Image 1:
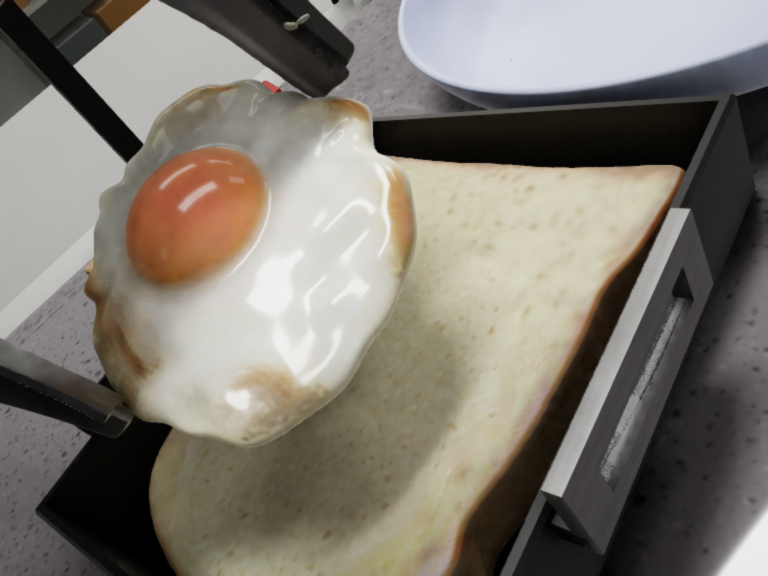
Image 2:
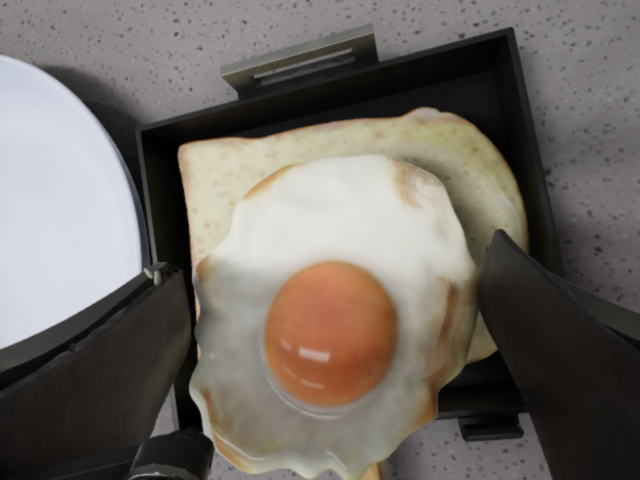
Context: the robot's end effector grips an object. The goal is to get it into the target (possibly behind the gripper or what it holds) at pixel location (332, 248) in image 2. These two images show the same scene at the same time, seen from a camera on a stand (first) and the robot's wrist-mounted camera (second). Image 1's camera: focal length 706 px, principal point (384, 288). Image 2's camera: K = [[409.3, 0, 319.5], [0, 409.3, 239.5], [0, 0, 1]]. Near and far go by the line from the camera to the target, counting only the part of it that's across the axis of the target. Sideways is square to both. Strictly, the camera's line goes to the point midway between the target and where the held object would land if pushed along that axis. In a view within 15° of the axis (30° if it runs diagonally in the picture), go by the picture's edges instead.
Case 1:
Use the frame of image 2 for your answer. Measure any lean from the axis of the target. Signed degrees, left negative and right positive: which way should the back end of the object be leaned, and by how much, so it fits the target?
-6°

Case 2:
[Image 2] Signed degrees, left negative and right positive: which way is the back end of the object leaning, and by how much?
+6°

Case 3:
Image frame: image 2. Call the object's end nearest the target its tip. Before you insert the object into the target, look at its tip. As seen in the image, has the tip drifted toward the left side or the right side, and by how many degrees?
The left side, 6 degrees

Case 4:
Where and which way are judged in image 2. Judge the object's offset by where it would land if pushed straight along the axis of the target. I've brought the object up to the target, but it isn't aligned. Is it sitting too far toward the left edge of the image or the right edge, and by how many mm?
The right edge, 6 mm

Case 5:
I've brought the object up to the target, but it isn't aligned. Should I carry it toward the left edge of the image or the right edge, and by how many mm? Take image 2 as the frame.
The left edge, 6 mm

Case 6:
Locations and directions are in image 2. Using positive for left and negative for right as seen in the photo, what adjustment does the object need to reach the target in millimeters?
+6 mm

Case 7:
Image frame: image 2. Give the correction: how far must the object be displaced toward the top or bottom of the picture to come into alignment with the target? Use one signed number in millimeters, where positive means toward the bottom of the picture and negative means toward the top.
-18 mm

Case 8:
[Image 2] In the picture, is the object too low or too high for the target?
It's too low in the picture.

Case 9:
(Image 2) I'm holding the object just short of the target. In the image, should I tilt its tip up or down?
Up

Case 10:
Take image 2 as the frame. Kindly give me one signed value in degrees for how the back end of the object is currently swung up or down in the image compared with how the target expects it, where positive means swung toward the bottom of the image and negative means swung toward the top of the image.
-13°

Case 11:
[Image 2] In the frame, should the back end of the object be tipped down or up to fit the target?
down
